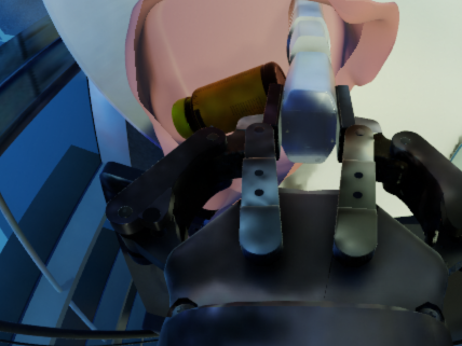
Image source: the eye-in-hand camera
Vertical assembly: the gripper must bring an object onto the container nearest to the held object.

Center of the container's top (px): (310, 67)
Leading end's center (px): (310, 86)
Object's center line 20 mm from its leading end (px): (309, 103)
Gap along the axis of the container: 0.004 m
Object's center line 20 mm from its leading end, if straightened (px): (311, 104)
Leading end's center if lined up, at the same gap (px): (310, 70)
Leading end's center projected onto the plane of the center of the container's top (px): (309, 82)

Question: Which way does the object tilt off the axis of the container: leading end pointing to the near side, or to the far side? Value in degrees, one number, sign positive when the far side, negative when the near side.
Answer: 2

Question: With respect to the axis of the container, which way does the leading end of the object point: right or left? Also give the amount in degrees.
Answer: 3 deg right

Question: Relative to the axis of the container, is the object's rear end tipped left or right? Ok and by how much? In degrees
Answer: 3 deg left

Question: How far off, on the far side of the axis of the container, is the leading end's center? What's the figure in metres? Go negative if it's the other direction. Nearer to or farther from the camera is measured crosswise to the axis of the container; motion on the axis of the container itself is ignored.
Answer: 0.011

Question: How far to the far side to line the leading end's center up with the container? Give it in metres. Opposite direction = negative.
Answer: -0.011
